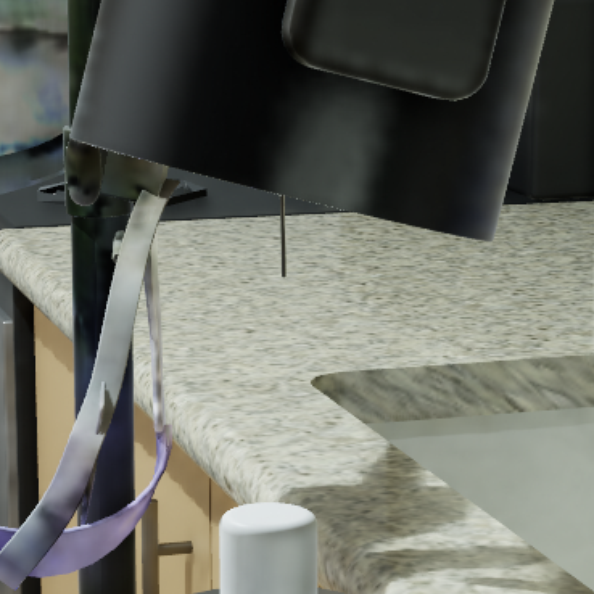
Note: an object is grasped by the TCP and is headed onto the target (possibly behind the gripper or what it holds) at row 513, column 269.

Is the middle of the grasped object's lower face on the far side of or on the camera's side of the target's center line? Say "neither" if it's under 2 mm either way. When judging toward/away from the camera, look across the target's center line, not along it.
neither
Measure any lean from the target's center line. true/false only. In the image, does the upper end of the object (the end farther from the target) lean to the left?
false
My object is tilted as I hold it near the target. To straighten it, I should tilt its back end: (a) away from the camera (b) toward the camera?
b
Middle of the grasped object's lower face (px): (281, 190)
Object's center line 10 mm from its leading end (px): (301, 107)
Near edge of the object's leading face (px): (288, 198)
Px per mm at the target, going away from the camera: 2.3
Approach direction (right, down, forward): [0.00, 0.97, 0.24]
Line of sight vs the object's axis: 88.6°
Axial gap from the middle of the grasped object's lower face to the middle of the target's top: 39.4 mm
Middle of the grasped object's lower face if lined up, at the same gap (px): (268, 191)
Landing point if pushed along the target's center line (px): (281, 511)
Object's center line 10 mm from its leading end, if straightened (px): (281, 105)
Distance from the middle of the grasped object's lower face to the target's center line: 1.7 mm
